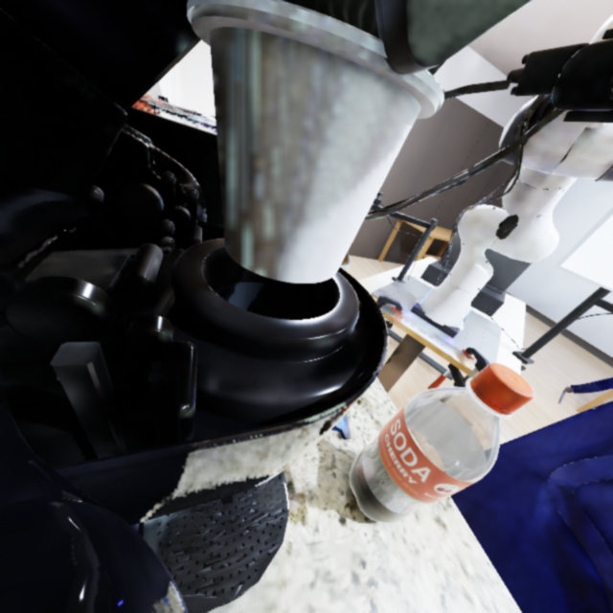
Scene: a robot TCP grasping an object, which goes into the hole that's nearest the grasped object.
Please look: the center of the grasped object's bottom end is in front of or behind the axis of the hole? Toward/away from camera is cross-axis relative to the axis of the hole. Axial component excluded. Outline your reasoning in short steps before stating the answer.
Bottom at [284, 252], hole at [275, 275]
Gap along the axis ≈ 9.8 mm
Pushed straight in, it lands at [277, 278]
Its miss has a component of 2.8 px toward the viewer
Scale that way ≈ 1.38 px/mm
Offset = 2.8 / 1.38 = 2.0 mm
Answer: In front

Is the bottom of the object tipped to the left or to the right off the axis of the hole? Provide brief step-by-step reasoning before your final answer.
Bottom at [284, 252]
30 mm back along its center line: [307, 140]
If it were straight, that would be at [312, 142]
The difference has a component of 4.8 px to the left
At about 4.11 px/mm, that's 4.8 / 4.11 = 1.2 mm
Its back end leans asin(1.2 / 30) = 2° that way, so its bottom points to the right
Answer: Right

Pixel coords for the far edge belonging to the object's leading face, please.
[288, 233]

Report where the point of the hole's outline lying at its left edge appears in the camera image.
[207, 256]

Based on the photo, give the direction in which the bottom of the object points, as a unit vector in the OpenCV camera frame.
[-0.25, 0.78, 0.58]
